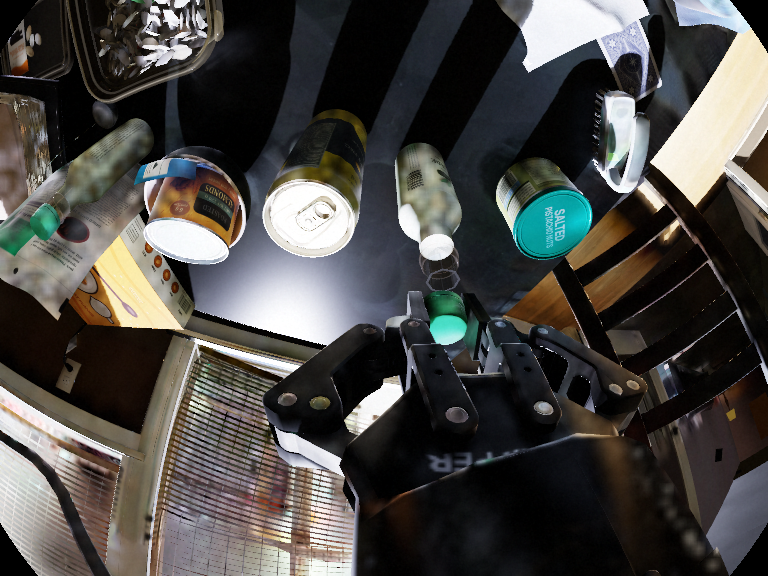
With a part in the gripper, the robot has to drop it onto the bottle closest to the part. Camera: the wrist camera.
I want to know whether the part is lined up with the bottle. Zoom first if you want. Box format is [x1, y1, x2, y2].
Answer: [370, 250, 490, 370]
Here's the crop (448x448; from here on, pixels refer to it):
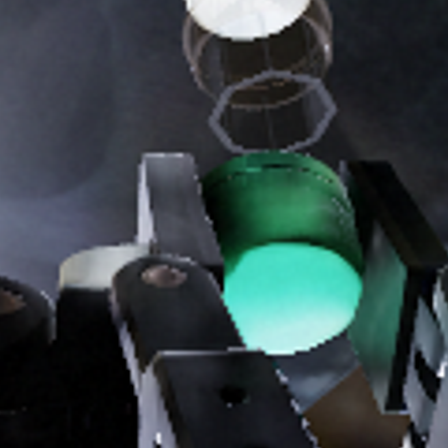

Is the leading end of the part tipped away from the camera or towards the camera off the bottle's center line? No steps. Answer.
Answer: Away

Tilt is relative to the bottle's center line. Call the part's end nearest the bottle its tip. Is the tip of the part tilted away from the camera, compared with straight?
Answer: Yes
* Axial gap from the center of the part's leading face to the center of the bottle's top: 19.0 mm
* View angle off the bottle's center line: 48°
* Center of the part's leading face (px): (265, 213)
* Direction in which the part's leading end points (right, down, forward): [0.02, -0.64, 0.77]
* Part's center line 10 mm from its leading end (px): (273, 262)
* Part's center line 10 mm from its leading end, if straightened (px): (273, 268)
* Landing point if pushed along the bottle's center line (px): (249, 120)

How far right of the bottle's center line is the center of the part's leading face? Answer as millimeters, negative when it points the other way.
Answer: -3.6

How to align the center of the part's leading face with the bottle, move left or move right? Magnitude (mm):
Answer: Right, 3.6 mm
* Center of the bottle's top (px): (271, 115)
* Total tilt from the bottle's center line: 8°
